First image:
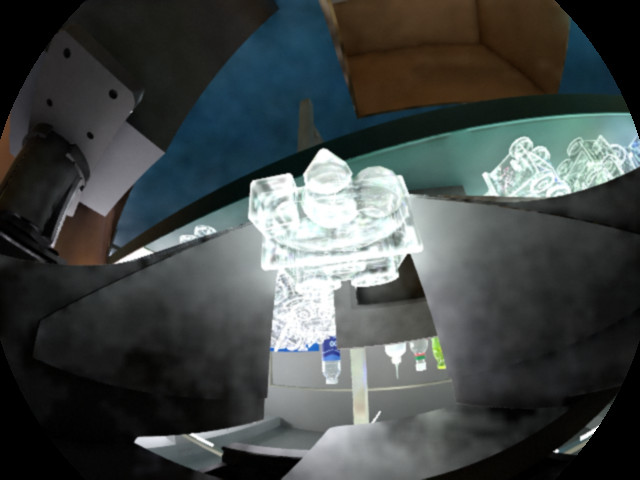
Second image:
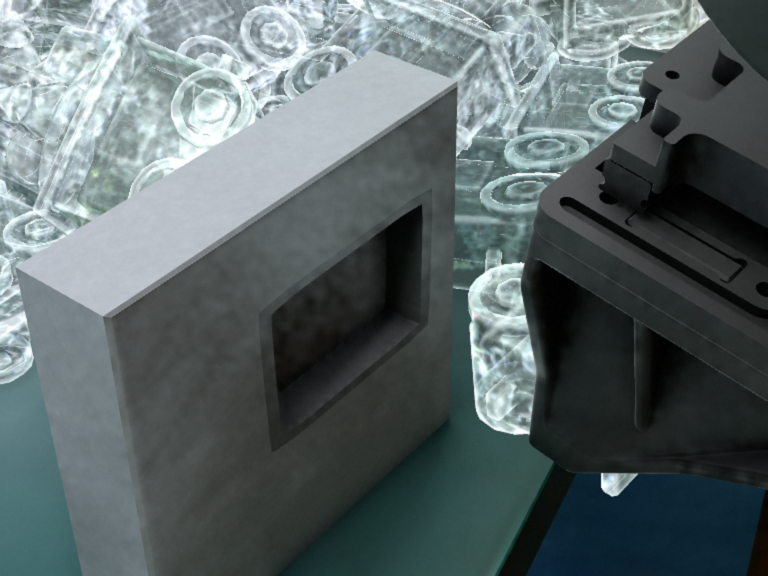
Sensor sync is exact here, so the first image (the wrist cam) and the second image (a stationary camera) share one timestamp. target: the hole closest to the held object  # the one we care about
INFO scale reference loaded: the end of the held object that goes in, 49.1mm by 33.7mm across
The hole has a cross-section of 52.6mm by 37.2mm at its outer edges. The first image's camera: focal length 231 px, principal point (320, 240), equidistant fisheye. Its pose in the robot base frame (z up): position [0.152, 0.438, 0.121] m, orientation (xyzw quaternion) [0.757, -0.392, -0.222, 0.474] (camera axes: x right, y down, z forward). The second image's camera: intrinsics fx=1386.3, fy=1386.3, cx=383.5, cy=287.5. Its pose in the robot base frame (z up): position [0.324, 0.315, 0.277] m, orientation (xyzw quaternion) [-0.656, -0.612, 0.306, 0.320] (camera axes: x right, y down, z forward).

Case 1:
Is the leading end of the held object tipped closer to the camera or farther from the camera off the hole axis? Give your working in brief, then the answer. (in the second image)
Leading end at (514, 303)
10 mm back along its center line: (549, 317)
If it were straight, that would be at (550, 319)
The difference has a component of 0.9 px closer to the camera
At about 1.72 px/mm, that's 0.9 / 1.72 = 0.5 mm
Its rear end leans asin(0.5 / 10) = 3° that way, so its leading end points farther from the camera
So: Farther

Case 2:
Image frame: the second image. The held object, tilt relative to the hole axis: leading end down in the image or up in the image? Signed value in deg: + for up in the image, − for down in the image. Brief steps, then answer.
Leading end at (514, 303)
10 mm back along its center line: (549, 317)
If it were straight, that would be at (550, 319)
The difference has a component of 1.2 px up in the image
At about 4.33 px/mm, that's 1.2 / 4.33 = 0.3 mm
Its rear end leans asin(0.3 / 10) = 2° that way, so its leading end points down in the image
So: -2

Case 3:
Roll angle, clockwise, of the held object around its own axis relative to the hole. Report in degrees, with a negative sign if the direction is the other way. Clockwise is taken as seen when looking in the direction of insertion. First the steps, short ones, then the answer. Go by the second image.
Across its leading end, its midline runs from (512, 247) to (515, 355)
Matched to the hole, that would run from (514, 245) to (514, 357)
So it's rolled about 2° counterclockwise
So: -2

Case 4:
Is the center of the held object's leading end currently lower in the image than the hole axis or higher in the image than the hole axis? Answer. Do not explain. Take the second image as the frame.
Higher

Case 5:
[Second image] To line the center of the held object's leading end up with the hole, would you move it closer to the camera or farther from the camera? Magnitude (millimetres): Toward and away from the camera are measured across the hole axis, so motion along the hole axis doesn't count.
23.2 mm closer

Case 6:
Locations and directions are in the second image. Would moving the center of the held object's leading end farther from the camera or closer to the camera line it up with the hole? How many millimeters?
23.2 mm closer
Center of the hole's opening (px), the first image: (396, 271)
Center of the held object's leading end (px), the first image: (344, 259)
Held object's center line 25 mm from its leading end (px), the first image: (339, 240)
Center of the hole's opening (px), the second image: (352, 318)
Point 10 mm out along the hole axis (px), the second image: (387, 335)
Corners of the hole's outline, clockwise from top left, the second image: (270, 311), (422, 200), (421, 323), (280, 440)
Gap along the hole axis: 24.3 mm
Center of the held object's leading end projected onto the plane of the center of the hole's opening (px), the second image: (431, 265)
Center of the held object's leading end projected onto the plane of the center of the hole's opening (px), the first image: (347, 273)
